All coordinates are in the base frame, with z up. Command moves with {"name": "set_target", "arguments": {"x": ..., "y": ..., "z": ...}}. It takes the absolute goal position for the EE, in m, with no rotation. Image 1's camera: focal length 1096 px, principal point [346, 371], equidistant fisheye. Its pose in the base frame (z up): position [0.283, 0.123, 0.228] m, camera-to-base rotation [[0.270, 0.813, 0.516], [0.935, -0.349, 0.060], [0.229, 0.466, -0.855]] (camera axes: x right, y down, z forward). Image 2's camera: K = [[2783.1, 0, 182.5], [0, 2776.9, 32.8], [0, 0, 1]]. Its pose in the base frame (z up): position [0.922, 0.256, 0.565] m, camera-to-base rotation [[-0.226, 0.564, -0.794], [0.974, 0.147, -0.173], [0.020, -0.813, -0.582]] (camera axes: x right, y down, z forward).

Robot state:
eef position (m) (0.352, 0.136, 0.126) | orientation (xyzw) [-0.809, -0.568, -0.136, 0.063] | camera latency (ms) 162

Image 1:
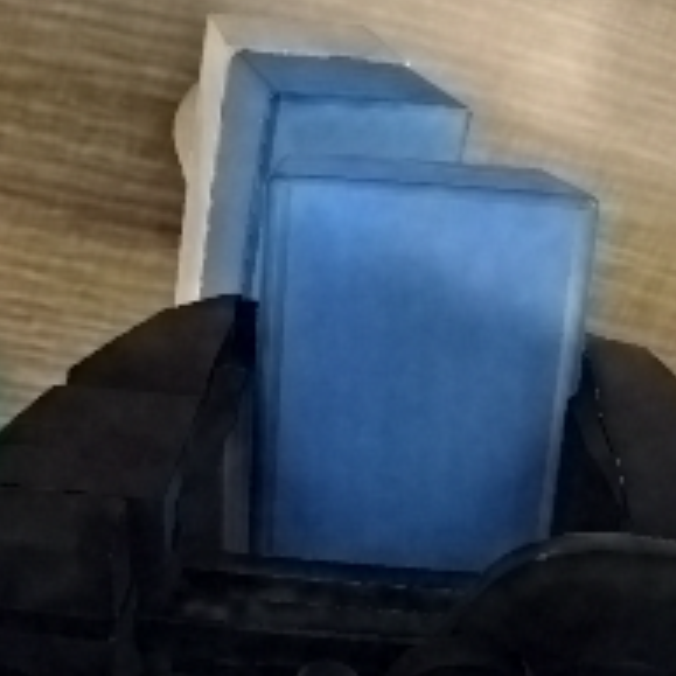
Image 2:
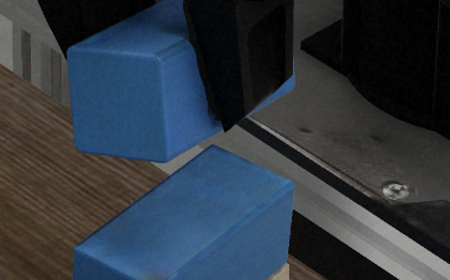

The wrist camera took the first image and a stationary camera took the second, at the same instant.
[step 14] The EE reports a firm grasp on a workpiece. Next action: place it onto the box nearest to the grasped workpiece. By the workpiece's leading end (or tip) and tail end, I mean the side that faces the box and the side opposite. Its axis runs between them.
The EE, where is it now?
(0.352, 0.136, 0.126)
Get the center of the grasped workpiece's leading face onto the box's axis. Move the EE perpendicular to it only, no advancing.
{"name": "set_target", "arguments": {"x": 0.352, "y": 0.136, "z": 0.126}}
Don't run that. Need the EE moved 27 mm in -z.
{"name": "set_target", "arguments": {"x": 0.352, "y": 0.136, "z": 0.099}}
